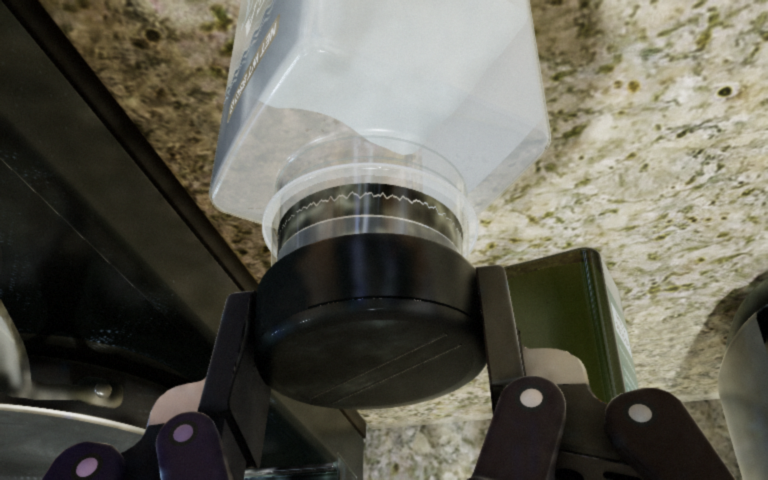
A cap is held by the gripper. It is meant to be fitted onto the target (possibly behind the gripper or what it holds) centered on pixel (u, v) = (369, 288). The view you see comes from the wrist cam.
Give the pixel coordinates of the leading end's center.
(369, 294)
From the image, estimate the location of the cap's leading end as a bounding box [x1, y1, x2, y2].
[256, 231, 480, 344]
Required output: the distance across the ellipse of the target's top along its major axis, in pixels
198
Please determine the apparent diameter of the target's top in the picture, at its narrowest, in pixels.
101
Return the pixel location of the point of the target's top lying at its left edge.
(270, 286)
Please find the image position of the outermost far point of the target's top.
(368, 333)
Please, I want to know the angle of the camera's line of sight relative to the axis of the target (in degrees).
60
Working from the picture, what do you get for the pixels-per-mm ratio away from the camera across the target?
2.1
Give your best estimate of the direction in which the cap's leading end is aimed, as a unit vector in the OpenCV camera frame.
[-0.06, -0.83, 0.56]
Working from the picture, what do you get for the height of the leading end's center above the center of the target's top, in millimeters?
1.8
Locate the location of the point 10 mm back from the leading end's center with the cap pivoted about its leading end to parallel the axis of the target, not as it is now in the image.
(368, 331)
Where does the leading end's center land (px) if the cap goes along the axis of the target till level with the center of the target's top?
(369, 288)
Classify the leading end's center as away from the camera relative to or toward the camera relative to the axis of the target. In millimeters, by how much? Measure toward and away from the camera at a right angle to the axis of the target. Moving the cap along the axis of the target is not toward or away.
0.2 mm away
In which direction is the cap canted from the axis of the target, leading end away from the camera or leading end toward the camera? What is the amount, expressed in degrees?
0°
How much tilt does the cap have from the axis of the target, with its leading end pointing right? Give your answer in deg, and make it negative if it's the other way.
-3
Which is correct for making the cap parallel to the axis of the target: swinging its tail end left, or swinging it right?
left
